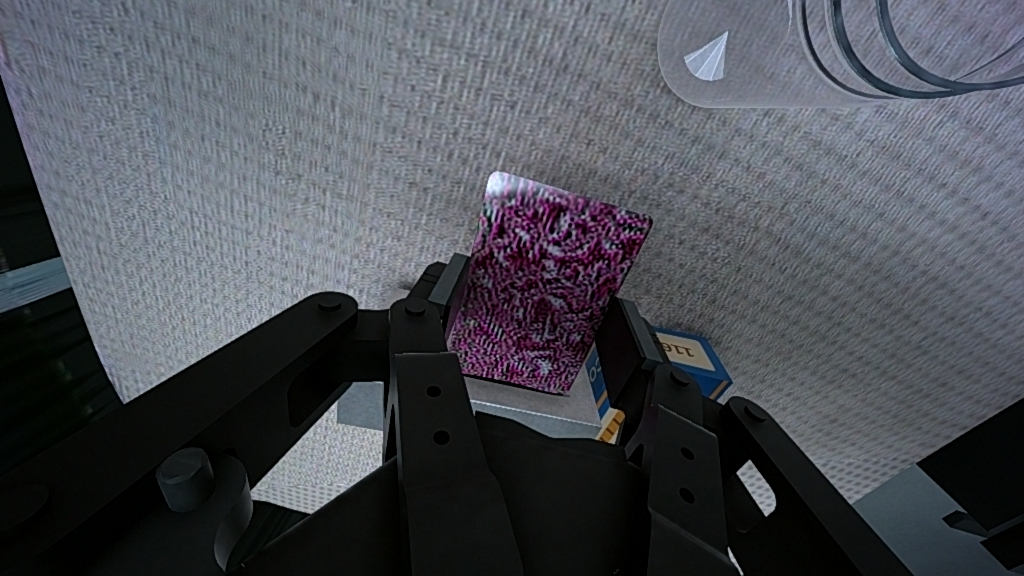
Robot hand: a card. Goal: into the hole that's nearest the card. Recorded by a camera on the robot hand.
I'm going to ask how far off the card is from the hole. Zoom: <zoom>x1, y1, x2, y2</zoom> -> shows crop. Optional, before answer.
<zoom>340, 100, 670, 430</zoom>
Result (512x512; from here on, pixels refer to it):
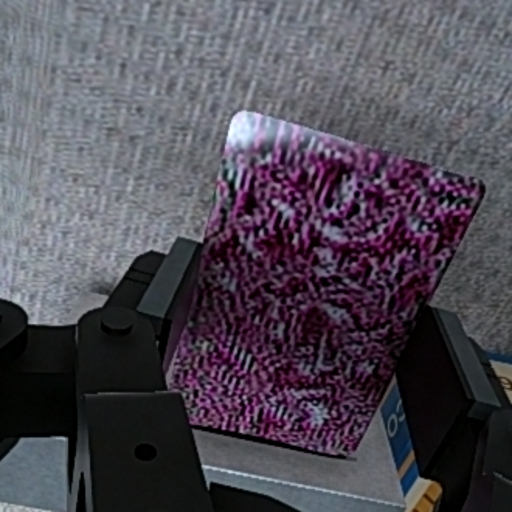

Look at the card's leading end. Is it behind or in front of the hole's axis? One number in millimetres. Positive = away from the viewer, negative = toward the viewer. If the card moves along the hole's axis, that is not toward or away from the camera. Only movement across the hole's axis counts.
-7.8

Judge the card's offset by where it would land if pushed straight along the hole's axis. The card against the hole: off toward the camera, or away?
toward the camera

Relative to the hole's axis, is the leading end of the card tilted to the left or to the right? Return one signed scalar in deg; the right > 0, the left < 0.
1

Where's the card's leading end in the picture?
(259, 438)

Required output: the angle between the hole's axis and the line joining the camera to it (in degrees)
47°

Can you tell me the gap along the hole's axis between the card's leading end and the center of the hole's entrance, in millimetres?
7.9 mm

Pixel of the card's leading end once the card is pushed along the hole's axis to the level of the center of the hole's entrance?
(252, 456)
